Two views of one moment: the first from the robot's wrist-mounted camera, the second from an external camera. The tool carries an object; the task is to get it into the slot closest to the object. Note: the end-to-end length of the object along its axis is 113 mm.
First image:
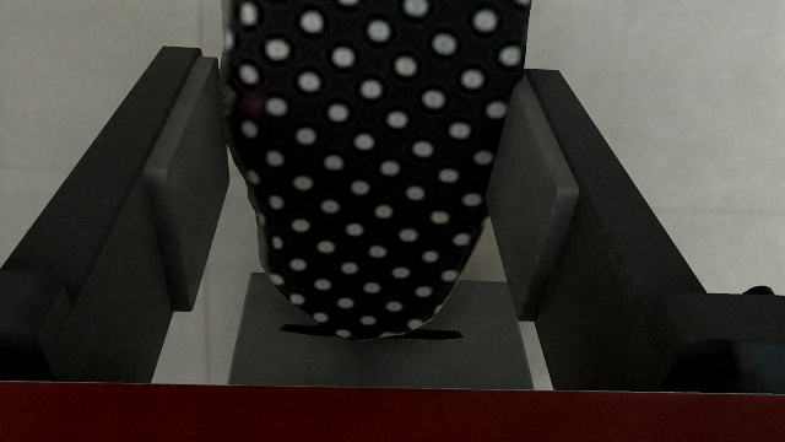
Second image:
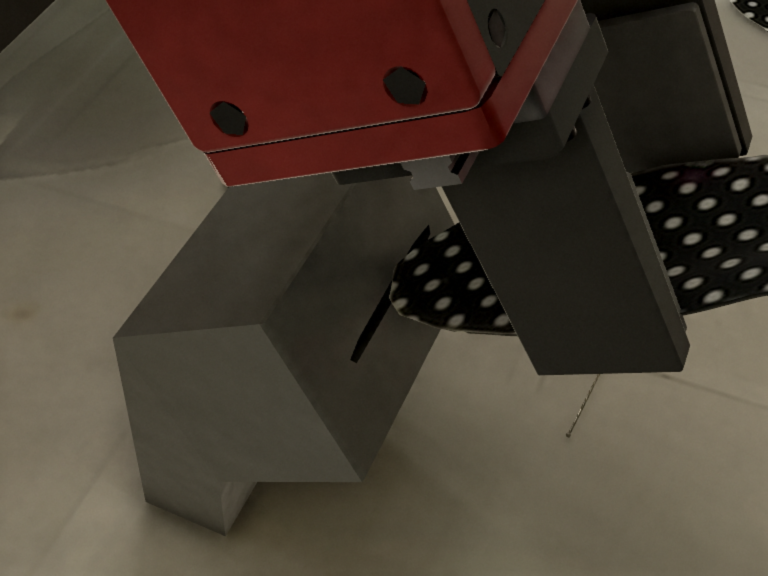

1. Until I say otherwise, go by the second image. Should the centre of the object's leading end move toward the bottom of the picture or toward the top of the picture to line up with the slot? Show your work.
Leading end at (394, 272), slot at (392, 289)
Gap along the axis ≈ 0.7 mm
Pushed straight in, it lands at (392, 272)
Its miss has a component of 17.2 px toward the top of the picture
Scale that way ≈ 4.42 px/mm
Offset = 17.2 / 4.42 = 3.9 mm
So: Down
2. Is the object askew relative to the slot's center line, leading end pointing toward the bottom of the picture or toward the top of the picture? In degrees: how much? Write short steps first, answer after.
Leading end at (394, 272)
50 mm back along its center line: (600, 247)
If it were straight, that would be at (599, 248)
The difference has a component of 0.7 px toward the top of the picture
At about 4.93 px/mm, that's 0.7 / 4.93 = 0.1 mm
Its tail end leans asin(0.1 / 50) = 0° that way
So: 0°
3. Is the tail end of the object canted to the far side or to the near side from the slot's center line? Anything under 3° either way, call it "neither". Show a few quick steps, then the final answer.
If it were straight, the object would be seen about 56° from end-on
It's seen about 57° from end-on
Its tail end leans 57 - 56 = 1° to the far side, so its leading end points to the near side
So: neither
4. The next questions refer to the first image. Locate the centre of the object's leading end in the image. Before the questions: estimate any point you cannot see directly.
(361, 338)
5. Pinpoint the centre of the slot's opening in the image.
(372, 332)
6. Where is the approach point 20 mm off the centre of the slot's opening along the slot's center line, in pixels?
(377, 277)
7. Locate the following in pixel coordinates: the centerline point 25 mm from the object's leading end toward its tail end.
(365, 267)
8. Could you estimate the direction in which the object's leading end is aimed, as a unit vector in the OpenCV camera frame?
[-0.07, 0.77, 0.64]
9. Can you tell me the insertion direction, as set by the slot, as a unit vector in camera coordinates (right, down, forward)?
[-0.08, 0.76, 0.64]
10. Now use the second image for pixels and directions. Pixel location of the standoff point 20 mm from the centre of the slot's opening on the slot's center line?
(469, 281)
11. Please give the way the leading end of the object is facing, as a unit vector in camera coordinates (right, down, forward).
[-0.83, 0.09, 0.55]
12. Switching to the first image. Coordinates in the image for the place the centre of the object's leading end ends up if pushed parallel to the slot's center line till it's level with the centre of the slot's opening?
(361, 340)
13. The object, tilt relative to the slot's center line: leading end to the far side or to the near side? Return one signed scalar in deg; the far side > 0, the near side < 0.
0
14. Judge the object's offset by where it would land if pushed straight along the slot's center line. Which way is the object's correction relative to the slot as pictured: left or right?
Right
